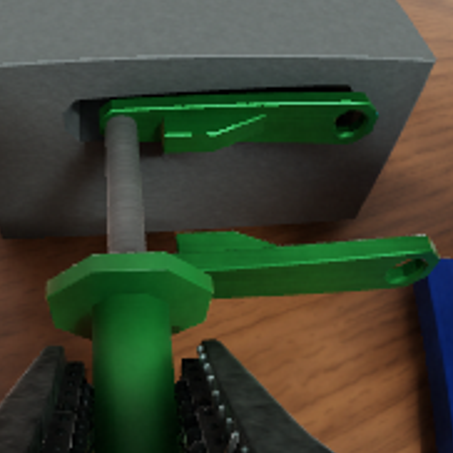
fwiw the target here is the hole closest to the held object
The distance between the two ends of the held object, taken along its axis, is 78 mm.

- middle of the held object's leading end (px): [242, 112]
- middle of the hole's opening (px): [216, 115]
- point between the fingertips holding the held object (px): [133, 370]
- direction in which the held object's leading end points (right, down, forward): [-0.05, -0.78, 0.62]
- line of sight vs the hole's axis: 46°
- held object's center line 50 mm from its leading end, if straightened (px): [292, 307]
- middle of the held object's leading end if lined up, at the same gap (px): [217, 119]
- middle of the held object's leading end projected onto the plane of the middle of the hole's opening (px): [241, 108]
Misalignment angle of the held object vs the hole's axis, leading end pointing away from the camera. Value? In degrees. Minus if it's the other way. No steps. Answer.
2
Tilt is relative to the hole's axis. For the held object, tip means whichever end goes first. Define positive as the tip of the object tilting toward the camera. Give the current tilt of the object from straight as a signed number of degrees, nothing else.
-2
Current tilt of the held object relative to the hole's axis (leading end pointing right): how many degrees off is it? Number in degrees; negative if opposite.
1
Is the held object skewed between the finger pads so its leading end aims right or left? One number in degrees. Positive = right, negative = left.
-1
